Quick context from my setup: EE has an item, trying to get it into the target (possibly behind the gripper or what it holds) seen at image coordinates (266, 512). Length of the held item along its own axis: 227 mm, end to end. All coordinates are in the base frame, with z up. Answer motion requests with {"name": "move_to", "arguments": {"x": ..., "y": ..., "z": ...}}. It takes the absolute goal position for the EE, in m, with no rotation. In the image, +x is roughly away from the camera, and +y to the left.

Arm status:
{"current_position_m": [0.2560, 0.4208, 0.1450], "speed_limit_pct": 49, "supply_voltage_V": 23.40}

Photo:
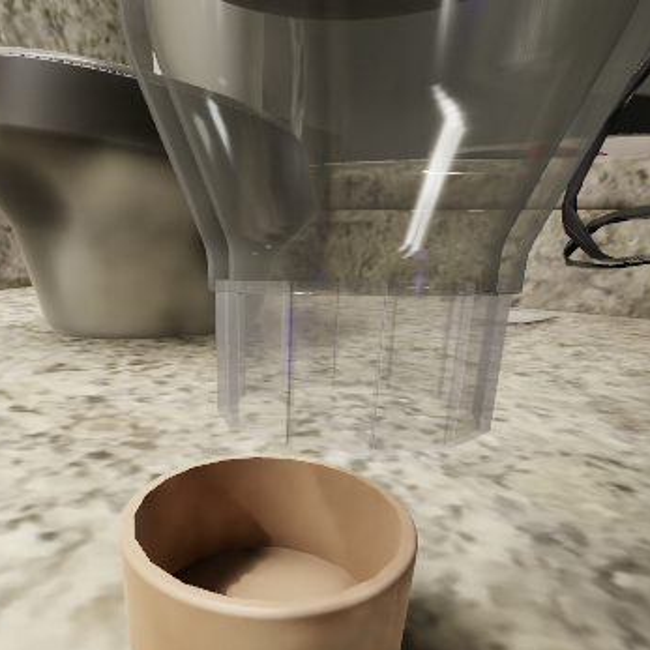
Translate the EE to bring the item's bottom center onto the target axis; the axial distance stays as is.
{"name": "move_to", "arguments": {"x": 0.2511, "y": 0.4330, "z": 0.1450}}
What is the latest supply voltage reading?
23.40 V
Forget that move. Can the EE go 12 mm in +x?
{"name": "move_to", "arguments": {"x": 0.2680, "y": 0.4208, "z": 0.1450}}
